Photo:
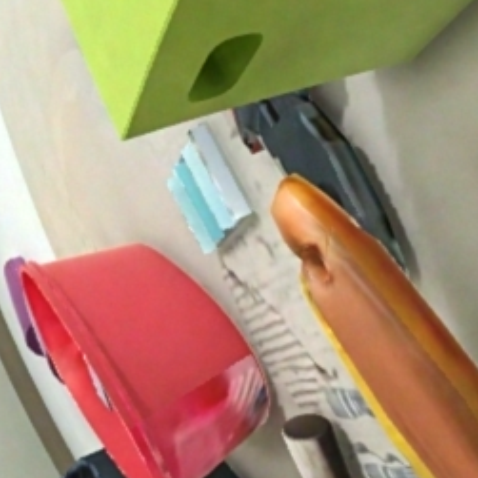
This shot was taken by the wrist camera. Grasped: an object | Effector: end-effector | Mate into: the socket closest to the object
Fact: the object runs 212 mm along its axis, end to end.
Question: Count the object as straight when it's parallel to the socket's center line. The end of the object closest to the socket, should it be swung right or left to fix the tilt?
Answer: It should be swung right.
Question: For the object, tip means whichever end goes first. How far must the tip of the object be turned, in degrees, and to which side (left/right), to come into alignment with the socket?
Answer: 4 degrees, right
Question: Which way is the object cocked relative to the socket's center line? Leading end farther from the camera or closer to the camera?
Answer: closer
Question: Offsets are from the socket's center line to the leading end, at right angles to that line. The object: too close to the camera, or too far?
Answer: Too far
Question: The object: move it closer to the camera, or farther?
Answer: Closer
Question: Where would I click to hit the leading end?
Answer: (284, 179)
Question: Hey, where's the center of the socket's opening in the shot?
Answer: (223, 69)
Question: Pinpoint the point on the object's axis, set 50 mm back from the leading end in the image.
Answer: (419, 383)
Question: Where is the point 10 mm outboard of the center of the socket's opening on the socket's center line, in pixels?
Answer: (245, 109)
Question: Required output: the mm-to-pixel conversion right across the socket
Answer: 4.9
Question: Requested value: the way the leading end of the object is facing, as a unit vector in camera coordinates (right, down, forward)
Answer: [-0.55, -0.83, 0.06]
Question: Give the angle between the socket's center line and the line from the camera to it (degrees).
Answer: 65 degrees
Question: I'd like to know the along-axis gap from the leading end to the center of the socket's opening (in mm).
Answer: 25 mm
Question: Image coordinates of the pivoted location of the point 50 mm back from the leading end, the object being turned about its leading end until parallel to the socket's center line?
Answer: (408, 393)
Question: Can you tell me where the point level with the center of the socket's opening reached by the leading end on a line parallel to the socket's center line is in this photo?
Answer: (229, 80)
